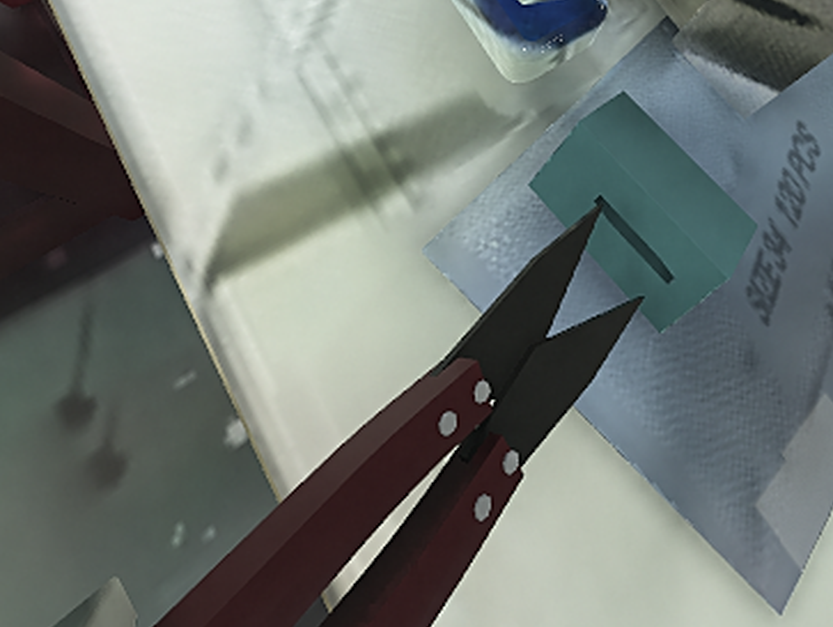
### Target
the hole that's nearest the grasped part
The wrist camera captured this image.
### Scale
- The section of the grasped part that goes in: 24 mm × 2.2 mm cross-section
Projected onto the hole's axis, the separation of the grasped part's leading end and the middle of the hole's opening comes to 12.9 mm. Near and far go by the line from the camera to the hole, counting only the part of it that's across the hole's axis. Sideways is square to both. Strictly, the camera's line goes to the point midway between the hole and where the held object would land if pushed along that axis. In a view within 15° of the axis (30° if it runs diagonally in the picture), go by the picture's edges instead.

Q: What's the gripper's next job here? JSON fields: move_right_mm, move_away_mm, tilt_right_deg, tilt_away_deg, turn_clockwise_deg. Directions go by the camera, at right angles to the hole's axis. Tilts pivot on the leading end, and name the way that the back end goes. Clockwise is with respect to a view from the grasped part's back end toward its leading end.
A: {"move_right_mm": 0.5, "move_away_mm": 6.9, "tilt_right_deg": 0, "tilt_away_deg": -5, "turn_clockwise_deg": -27}

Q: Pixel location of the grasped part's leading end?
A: [621, 250]

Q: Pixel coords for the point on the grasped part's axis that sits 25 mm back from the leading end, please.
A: [552, 331]

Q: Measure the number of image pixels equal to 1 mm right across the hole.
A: 4.4

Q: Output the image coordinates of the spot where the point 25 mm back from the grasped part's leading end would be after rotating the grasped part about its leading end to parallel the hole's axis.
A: [557, 324]

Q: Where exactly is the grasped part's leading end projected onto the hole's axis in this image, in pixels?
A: [607, 269]

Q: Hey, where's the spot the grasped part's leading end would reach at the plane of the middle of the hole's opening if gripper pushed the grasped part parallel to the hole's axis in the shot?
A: [646, 220]
